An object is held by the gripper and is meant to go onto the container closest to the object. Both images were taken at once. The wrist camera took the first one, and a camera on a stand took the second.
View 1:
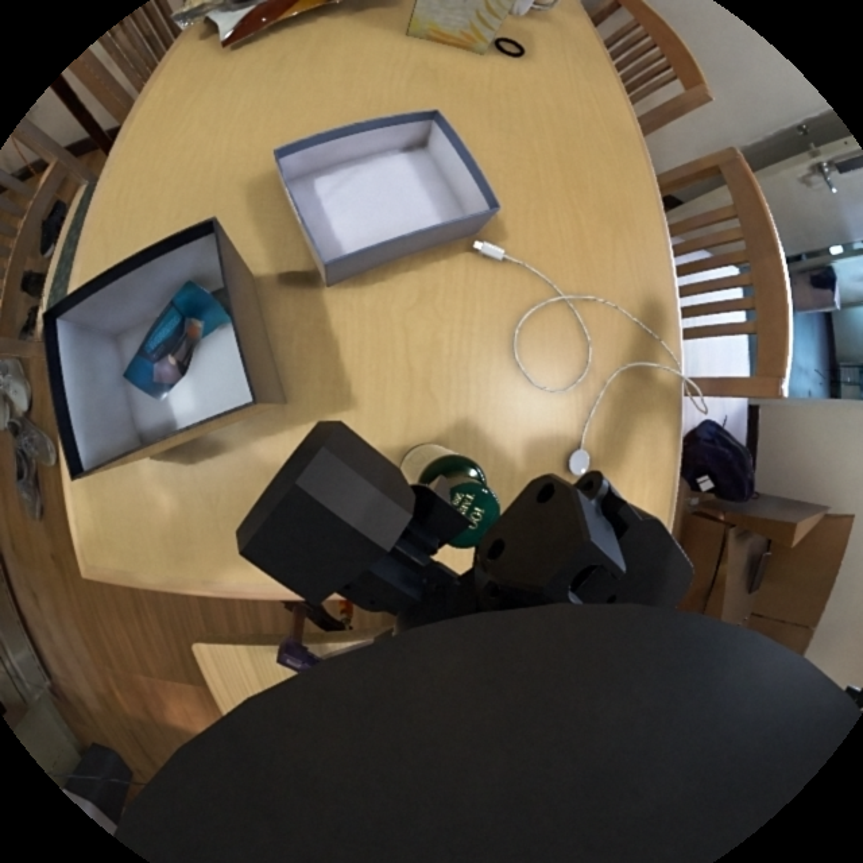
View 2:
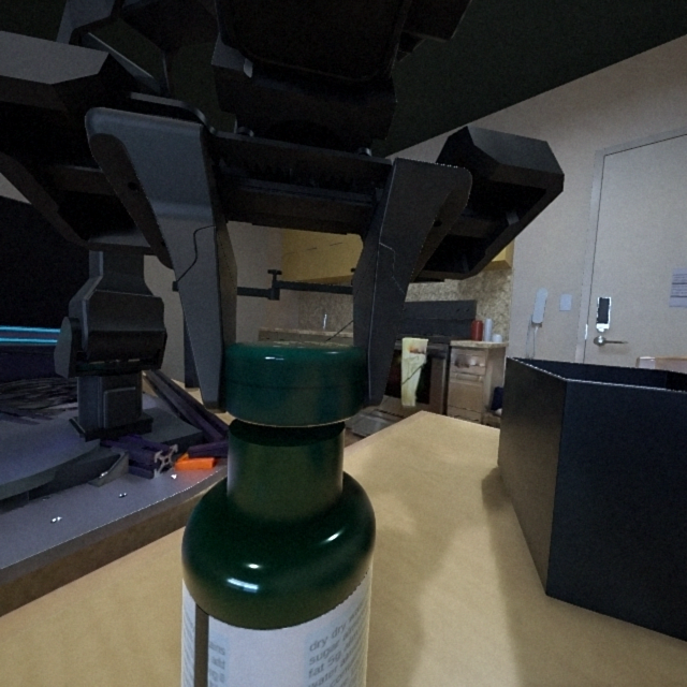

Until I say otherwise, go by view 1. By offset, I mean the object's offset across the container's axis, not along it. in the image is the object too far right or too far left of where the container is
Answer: too far left
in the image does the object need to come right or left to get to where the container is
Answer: right
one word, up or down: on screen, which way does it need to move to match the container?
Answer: up
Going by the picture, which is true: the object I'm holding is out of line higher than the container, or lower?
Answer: lower
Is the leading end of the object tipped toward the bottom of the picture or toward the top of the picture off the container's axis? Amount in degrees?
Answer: up, 1°
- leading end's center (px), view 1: (459, 508)
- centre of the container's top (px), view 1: (466, 500)
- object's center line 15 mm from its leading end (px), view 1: (467, 515)
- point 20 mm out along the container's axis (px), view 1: (478, 509)
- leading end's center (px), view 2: (296, 404)
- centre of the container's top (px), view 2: (289, 422)
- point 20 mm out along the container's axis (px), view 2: (292, 350)
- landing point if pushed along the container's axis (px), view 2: (296, 415)
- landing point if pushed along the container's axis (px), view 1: (457, 506)
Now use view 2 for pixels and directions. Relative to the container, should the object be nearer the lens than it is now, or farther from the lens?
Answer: Nearer
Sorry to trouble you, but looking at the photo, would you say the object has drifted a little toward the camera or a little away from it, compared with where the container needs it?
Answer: away
